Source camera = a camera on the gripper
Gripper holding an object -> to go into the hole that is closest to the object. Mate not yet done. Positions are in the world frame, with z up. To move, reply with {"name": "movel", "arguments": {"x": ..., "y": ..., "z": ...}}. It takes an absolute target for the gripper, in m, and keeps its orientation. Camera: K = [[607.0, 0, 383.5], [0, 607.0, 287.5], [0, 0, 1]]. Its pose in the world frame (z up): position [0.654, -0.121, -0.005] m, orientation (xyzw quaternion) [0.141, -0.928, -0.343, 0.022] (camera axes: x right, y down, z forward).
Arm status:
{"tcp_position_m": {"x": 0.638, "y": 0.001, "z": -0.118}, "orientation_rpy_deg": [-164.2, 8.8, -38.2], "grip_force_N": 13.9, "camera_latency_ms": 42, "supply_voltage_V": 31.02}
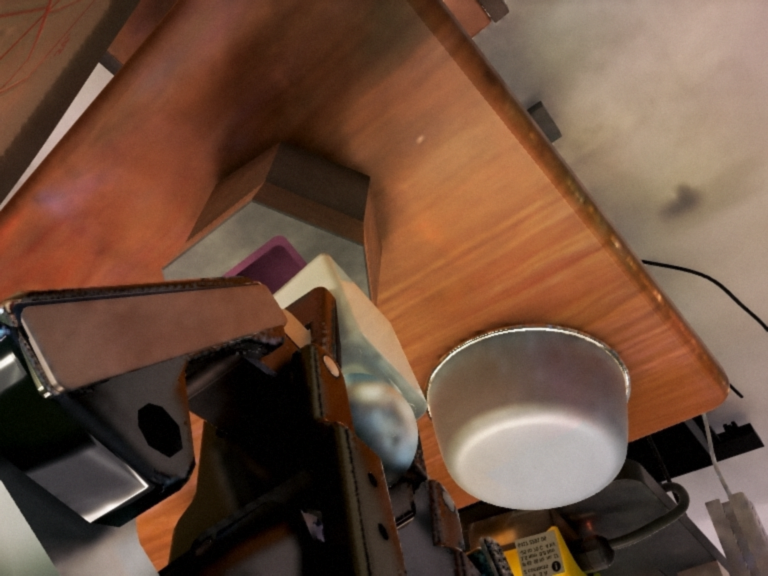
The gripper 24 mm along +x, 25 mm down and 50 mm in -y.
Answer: {"name": "movel", "arguments": {"x": 0.662, "y": -0.049, "z": -0.143}}
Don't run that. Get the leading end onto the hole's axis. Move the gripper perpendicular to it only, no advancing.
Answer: {"name": "movel", "arguments": {"x": 0.654, "y": 0.012, "z": -0.114}}
